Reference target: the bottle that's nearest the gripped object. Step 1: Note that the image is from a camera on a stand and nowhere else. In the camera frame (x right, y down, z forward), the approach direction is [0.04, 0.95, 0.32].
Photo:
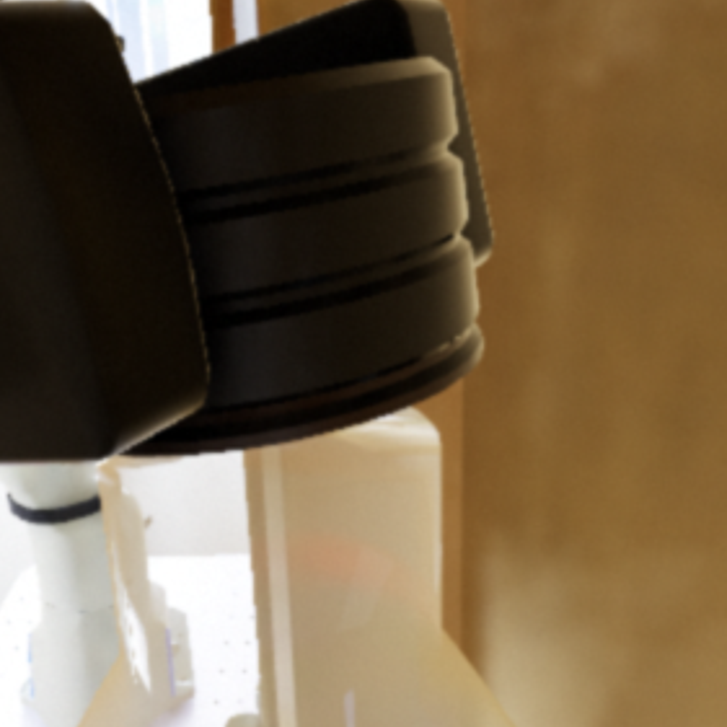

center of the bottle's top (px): [269, 444]
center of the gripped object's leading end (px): [264, 374]
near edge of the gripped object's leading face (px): [266, 450]
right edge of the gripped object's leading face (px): [478, 337]
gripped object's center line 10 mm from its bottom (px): [238, 230]
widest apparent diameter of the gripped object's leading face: 448 px
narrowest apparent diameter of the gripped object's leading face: 122 px
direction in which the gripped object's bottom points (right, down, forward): [0.15, 0.96, 0.24]

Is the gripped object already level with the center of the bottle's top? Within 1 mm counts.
no
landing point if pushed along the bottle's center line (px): [270, 463]

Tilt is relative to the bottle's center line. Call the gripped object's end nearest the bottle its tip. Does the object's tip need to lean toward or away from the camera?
It needs to lean away from the camera.

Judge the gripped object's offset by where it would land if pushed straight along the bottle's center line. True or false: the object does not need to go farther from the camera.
False

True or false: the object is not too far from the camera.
True

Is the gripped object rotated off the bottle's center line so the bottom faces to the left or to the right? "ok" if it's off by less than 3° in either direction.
right

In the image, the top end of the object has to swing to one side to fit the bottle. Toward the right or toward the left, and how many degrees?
Toward the right, 6°
